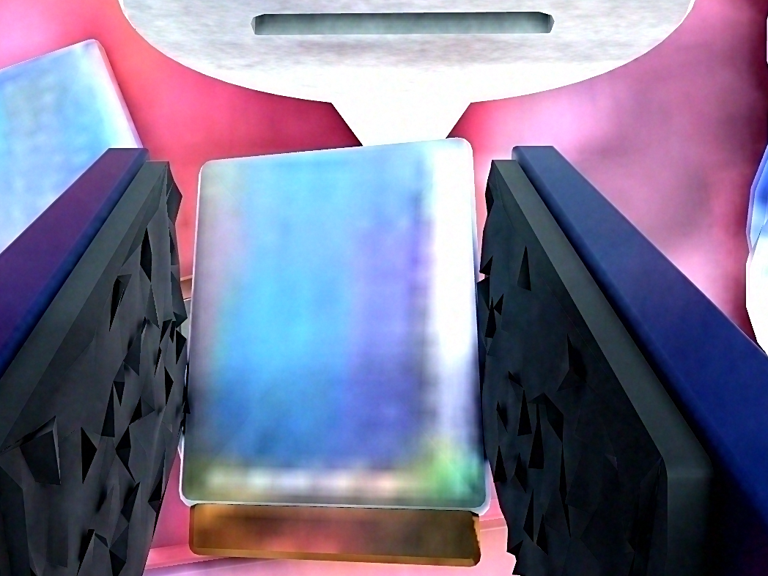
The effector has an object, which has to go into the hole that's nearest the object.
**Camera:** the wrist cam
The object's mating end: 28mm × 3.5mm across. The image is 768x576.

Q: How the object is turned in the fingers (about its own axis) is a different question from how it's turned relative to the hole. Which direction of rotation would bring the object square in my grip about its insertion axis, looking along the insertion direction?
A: Clockwise
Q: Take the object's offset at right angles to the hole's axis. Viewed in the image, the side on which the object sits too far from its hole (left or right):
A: Left
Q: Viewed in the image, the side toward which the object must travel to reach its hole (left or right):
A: Right
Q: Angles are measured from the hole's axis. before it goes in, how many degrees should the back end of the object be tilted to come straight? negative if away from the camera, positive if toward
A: -11.1°
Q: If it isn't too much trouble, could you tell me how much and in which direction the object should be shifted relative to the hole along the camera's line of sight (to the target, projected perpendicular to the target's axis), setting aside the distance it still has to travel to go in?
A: 2 mm toward the camera
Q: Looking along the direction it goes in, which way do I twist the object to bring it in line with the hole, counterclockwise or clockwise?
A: Twist it 3.0° clockwise.
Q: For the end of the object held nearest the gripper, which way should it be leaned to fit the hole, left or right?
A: left
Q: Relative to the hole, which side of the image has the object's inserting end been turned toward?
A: Left
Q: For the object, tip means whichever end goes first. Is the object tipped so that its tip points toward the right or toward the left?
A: Its tip points toward the left.
